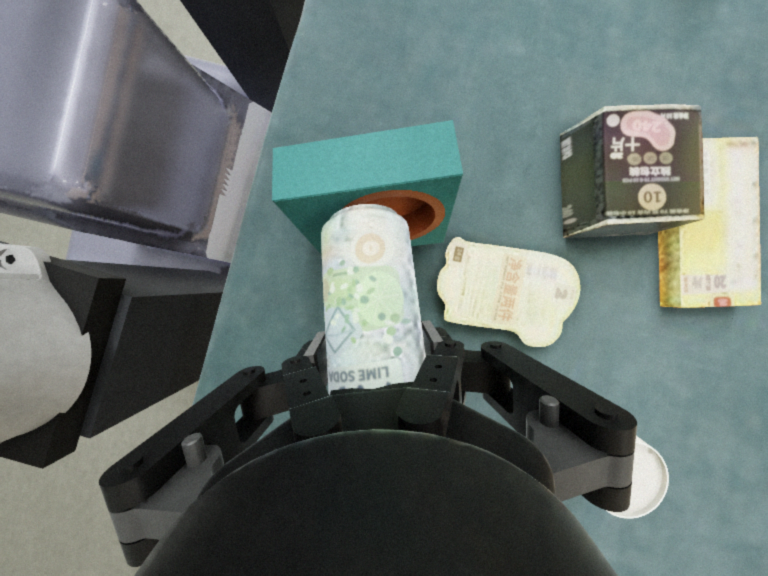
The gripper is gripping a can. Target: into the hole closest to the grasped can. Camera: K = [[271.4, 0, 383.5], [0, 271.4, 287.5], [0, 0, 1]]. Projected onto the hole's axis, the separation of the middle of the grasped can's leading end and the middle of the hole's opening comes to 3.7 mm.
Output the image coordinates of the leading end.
(364, 221)
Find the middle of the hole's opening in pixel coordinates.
(390, 222)
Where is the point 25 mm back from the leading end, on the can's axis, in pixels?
(367, 258)
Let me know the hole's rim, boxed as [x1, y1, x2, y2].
[345, 196, 435, 241]
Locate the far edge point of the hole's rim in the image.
(390, 240)
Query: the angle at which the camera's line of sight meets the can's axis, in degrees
62.3
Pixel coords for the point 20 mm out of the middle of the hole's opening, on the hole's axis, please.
(393, 249)
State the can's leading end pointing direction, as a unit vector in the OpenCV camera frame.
[-0.10, -0.97, 0.24]
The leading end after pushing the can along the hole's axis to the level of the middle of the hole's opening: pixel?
(363, 216)
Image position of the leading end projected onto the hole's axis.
(390, 227)
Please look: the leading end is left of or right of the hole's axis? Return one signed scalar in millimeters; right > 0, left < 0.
-17.0
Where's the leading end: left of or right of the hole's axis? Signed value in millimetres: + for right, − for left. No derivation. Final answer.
-17.0
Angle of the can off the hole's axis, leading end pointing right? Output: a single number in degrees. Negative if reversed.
-0.5
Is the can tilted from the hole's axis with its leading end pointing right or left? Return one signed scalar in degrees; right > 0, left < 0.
-0.5
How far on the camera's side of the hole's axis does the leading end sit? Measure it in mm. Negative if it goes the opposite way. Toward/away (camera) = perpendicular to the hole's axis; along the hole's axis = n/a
10.9
